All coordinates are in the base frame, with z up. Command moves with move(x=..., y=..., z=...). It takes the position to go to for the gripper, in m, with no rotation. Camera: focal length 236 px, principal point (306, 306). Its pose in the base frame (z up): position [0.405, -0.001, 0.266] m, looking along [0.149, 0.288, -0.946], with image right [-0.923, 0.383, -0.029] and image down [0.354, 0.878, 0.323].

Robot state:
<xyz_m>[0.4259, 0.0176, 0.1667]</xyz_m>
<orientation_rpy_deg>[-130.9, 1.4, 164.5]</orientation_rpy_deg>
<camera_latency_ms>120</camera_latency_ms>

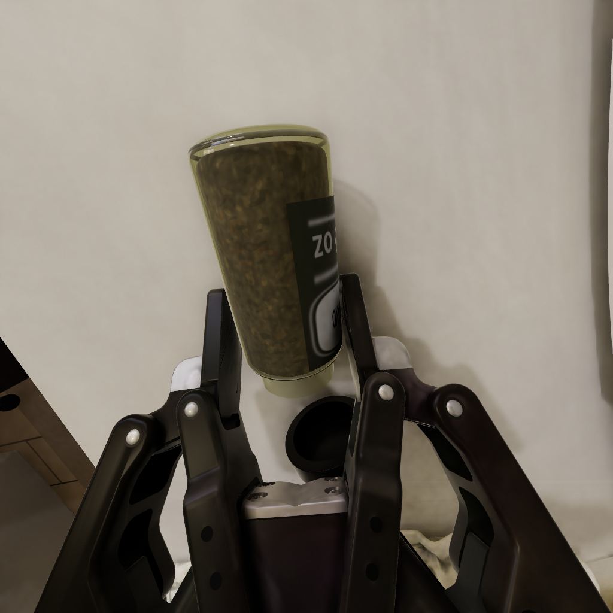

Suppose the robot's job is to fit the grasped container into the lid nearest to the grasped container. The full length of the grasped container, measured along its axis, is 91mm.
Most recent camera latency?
120 ms
